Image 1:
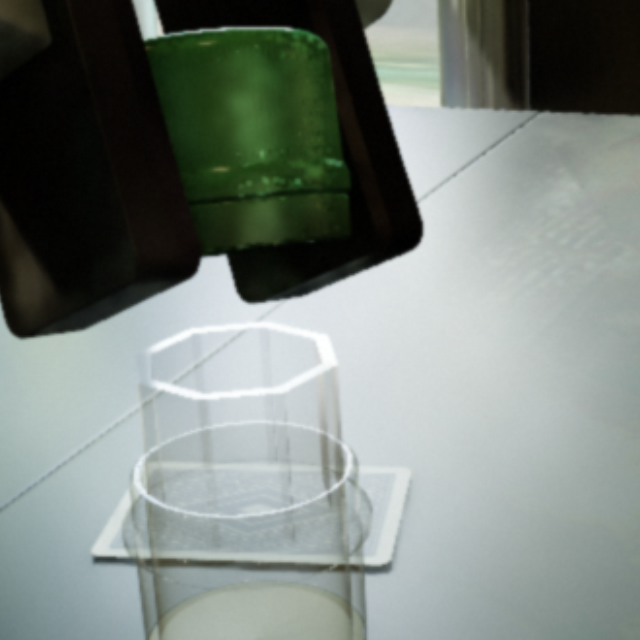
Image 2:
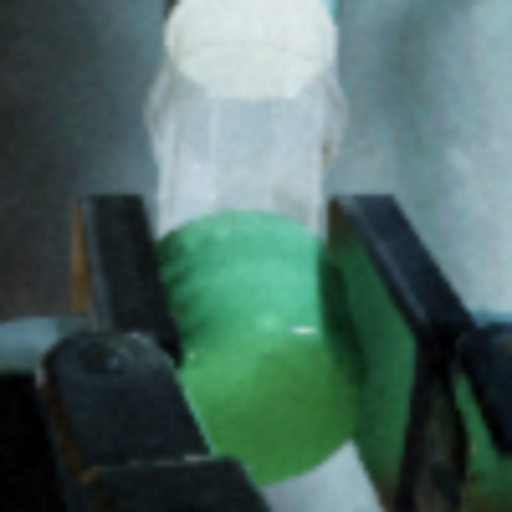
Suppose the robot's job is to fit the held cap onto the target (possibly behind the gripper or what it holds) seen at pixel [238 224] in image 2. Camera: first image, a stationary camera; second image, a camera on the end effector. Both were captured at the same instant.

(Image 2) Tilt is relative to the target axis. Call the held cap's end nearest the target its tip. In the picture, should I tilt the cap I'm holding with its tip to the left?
No

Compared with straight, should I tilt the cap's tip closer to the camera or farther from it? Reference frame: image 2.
Closer to the camera.
